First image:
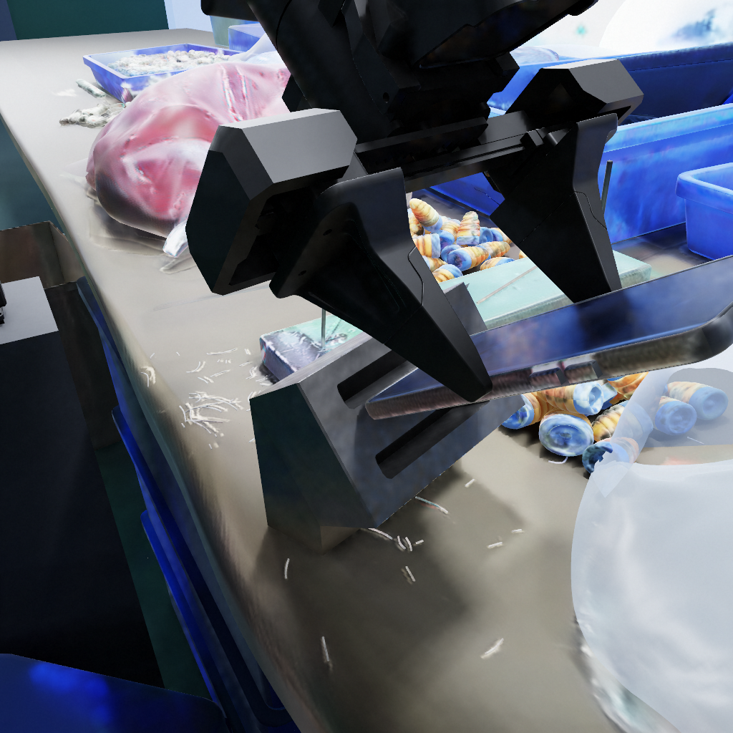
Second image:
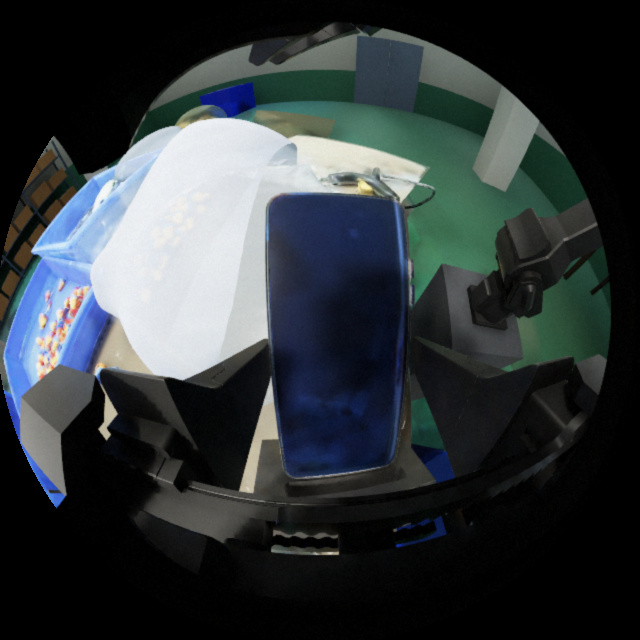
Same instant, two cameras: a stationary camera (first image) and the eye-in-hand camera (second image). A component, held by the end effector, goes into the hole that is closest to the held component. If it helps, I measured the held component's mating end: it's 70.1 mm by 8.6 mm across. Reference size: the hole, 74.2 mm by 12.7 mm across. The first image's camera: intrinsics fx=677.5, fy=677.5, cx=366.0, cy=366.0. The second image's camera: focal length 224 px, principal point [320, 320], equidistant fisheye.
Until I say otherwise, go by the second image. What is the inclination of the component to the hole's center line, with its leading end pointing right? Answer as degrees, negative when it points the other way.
-1
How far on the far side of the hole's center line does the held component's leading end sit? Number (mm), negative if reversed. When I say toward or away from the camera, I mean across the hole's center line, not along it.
9.5
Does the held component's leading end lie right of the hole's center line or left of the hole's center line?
Left
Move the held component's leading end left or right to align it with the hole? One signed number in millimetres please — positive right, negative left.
3.8
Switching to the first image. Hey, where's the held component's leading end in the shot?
[416, 377]
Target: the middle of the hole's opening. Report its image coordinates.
[402, 359]
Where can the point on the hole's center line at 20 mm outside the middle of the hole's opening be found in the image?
[429, 351]
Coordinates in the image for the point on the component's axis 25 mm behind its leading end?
[451, 368]
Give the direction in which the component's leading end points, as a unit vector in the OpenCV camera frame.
[-0.52, 0.16, 0.84]
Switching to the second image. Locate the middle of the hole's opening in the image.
[347, 483]
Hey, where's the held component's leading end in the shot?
[341, 471]
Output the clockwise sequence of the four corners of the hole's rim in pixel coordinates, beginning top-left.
[284, 482], [400, 464], [408, 477], [284, 497]
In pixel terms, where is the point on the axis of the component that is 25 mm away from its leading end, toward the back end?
[342, 442]
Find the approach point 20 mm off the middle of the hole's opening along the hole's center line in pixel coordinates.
[348, 460]
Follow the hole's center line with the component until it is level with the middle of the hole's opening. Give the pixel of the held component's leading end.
[341, 472]
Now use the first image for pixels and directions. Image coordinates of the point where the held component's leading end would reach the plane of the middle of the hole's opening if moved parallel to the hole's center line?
[415, 377]
